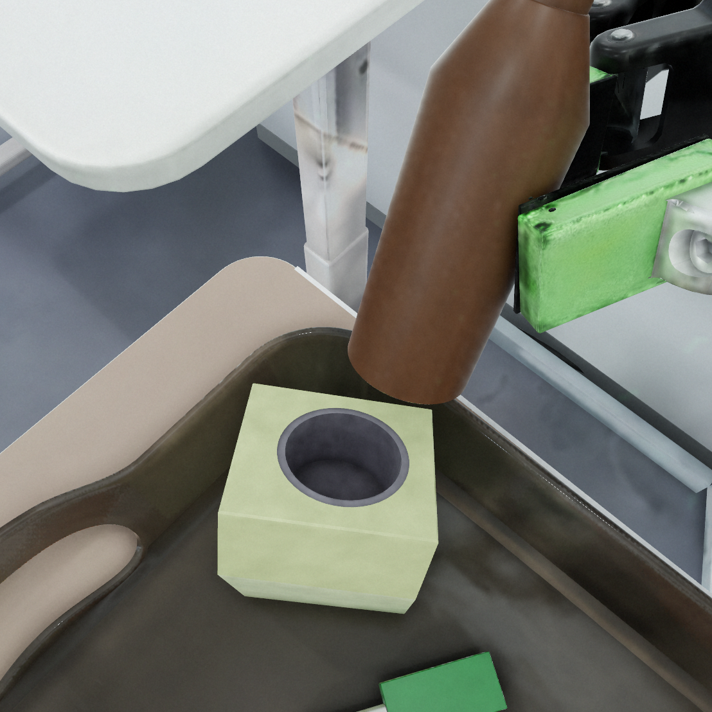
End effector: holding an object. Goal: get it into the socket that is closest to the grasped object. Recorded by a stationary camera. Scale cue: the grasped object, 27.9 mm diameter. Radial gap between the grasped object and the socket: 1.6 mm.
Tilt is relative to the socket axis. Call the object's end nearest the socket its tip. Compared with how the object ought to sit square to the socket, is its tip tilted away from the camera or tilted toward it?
Toward it

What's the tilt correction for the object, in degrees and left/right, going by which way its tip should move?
5° right

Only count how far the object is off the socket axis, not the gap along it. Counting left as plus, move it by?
10.2 mm

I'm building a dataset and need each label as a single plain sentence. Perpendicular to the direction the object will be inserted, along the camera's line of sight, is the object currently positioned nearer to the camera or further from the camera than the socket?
It is positioned nearer to the camera.

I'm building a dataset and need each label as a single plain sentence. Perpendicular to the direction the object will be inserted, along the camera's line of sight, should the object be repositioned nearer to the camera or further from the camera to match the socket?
It should be repositioned further from the camera.
